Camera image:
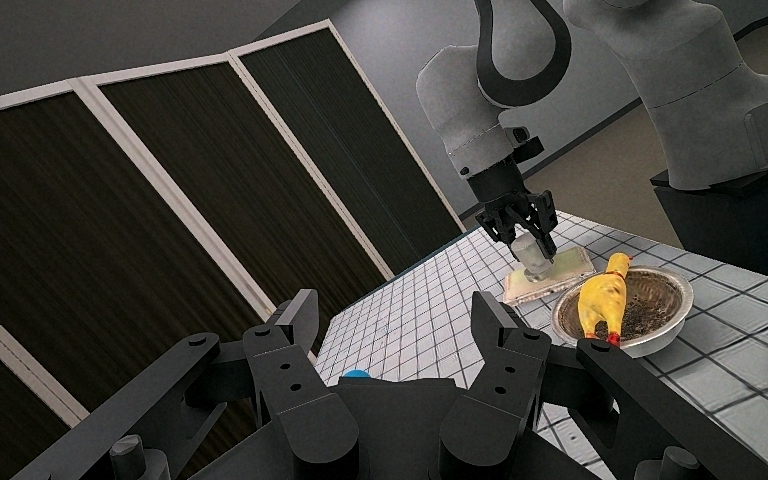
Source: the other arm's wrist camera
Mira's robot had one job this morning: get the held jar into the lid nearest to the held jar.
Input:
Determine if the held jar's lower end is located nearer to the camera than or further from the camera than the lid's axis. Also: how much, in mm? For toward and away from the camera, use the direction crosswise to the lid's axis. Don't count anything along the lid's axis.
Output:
Can't tell exactly from this view: somewhere between 20 mm nearer and 5 mm nearer. I'd look again from closer, or from another side.
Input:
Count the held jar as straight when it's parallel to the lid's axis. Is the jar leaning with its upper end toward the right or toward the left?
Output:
Its upper end is leaning toward the left.
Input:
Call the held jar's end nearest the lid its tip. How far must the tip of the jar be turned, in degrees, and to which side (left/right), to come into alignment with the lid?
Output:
3.2 degrees, left
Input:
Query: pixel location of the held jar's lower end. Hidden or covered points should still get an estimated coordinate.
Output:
(541, 264)
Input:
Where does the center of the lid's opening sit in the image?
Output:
(537, 267)
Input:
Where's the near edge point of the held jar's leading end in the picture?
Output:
(545, 270)
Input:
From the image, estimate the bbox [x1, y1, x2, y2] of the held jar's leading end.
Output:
[529, 256, 554, 273]
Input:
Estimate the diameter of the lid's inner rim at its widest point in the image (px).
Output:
27 px
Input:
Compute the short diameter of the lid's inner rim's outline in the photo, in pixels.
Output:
12 px
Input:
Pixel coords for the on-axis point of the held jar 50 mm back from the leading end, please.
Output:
(525, 241)
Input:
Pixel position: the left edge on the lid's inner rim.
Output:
(525, 273)
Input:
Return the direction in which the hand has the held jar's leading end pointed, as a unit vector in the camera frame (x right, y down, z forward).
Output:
[0.62, 0.76, 0.20]
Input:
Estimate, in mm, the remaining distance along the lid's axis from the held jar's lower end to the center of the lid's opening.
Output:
6 mm
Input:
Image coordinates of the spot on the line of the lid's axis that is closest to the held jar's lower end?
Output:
(535, 265)
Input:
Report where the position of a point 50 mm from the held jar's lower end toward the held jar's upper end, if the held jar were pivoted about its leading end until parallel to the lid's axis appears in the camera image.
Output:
(526, 240)
